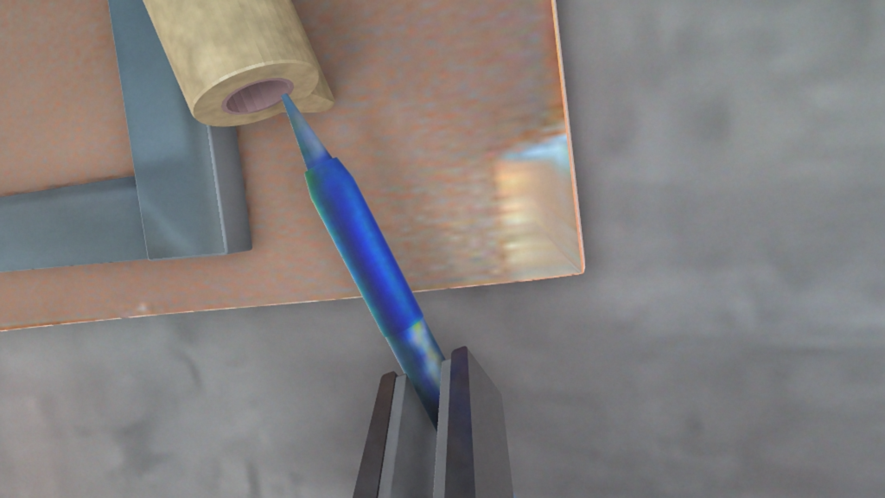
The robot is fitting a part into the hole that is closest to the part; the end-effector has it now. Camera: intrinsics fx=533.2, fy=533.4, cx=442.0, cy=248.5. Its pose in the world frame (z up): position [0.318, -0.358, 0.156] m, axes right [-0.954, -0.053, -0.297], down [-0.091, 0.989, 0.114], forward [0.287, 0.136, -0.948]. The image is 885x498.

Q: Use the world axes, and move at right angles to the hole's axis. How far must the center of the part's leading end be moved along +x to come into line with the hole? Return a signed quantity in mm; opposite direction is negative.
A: 5
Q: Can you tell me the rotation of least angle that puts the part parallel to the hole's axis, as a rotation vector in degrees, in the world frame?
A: [7, 4, 0]
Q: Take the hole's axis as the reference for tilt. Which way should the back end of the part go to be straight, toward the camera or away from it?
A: Toward the camera, by 7°.
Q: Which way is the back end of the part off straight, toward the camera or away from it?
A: Away from the camera, by 7°.
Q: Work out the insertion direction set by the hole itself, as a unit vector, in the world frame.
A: [0.47, -0.88, 0.00]
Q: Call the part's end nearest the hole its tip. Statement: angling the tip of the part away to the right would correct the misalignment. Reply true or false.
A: true
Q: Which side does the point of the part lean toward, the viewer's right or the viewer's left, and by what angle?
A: The viewer's left, 4°
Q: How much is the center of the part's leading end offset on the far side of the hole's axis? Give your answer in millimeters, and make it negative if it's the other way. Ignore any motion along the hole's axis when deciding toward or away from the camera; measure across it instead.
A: -2
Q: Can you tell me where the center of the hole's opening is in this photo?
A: [258, 97]
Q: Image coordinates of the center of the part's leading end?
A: [283, 94]
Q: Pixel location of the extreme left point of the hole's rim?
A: [227, 108]
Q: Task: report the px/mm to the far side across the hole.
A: 1.7
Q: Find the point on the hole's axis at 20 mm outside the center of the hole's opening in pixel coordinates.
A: [291, 173]
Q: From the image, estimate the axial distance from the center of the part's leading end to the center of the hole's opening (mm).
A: 3
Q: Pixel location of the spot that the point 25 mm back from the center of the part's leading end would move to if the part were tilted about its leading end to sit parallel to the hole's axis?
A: [325, 191]
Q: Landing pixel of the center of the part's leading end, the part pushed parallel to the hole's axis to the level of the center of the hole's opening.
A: [279, 85]
